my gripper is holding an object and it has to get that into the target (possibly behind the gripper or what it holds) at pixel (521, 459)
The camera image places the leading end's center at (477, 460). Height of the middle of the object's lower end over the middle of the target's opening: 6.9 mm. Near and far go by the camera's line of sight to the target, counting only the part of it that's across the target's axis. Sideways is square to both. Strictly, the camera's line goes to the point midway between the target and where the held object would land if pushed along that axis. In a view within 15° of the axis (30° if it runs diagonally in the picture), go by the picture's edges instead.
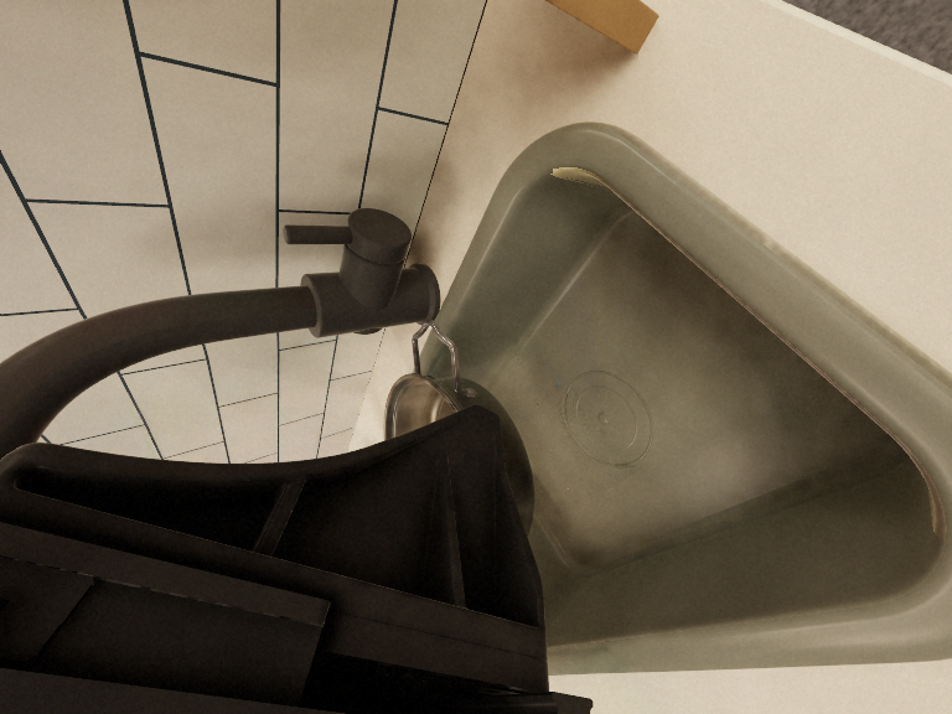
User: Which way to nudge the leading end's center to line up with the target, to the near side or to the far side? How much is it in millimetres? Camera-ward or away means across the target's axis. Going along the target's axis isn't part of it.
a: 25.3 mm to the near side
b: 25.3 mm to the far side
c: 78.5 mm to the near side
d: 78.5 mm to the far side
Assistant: a
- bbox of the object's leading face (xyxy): [435, 380, 537, 545]
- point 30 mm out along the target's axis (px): (471, 485)
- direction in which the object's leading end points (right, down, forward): [0.80, -0.14, 0.58]
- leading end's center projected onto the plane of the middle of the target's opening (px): (487, 456)
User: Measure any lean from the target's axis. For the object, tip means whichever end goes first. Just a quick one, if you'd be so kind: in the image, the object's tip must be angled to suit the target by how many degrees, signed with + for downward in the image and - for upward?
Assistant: -4°
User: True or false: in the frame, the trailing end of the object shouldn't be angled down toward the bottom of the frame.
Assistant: False
